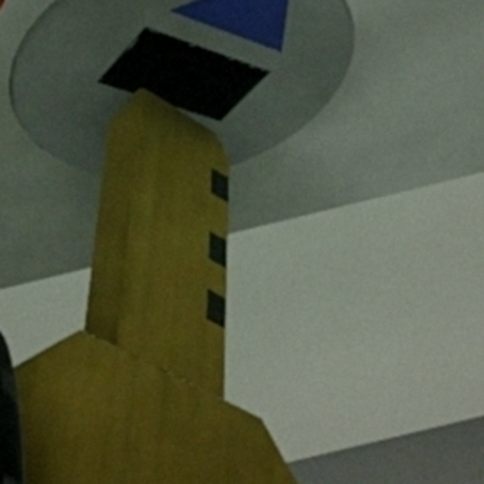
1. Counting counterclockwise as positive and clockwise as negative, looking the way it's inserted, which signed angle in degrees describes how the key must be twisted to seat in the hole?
6°
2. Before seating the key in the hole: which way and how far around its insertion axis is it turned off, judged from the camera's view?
clockwise 6°
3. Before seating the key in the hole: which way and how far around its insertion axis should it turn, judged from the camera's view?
counterclockwise 6°
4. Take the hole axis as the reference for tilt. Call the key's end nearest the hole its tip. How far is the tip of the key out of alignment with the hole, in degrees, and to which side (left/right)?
13 degrees, right
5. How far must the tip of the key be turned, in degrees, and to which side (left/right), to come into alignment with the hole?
13 degrees, left
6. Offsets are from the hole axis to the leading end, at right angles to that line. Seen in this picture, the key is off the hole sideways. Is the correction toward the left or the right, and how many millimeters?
Toward the right, 1.8 mm
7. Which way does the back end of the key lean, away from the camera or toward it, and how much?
Toward the camera, 4 degrees.
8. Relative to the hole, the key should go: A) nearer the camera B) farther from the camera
B
